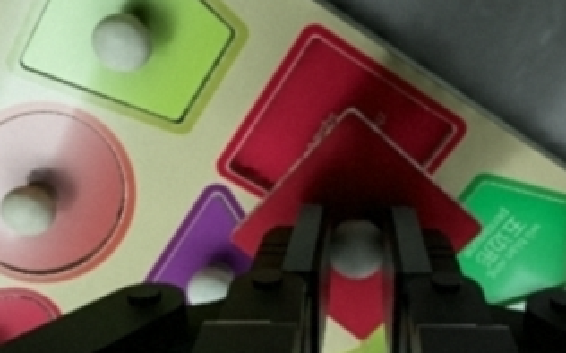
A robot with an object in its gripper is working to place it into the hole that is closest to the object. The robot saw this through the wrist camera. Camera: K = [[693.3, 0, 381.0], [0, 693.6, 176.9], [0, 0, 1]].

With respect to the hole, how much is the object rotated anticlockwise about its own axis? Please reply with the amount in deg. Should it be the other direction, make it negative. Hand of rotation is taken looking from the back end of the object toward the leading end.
-8.5

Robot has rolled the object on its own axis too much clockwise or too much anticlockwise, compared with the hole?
clockwise

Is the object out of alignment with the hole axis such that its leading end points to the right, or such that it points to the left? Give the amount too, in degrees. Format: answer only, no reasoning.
right, 0.1 degrees

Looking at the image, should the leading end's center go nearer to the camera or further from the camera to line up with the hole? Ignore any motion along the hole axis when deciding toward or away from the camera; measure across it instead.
nearer

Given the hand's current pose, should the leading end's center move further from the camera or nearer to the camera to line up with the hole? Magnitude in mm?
nearer, 9.0 mm

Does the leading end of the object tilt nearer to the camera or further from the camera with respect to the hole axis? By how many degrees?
further, 6.4 degrees

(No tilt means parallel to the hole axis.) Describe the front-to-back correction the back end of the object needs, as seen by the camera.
Leaning away from the camera

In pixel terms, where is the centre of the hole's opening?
[340, 148]

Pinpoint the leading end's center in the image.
[357, 227]

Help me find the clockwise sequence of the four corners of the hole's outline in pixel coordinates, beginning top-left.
[313, 33], [457, 128], [362, 246], [225, 168]

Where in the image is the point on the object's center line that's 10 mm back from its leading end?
[356, 247]

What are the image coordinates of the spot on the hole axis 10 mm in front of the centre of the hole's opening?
[338, 165]

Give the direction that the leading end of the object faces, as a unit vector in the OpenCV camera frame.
[-0.03, -0.36, 0.93]

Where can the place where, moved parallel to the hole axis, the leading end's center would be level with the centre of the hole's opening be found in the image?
[358, 179]

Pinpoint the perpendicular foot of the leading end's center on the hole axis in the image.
[336, 193]

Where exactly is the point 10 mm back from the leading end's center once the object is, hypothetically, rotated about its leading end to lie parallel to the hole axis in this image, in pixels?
[356, 251]
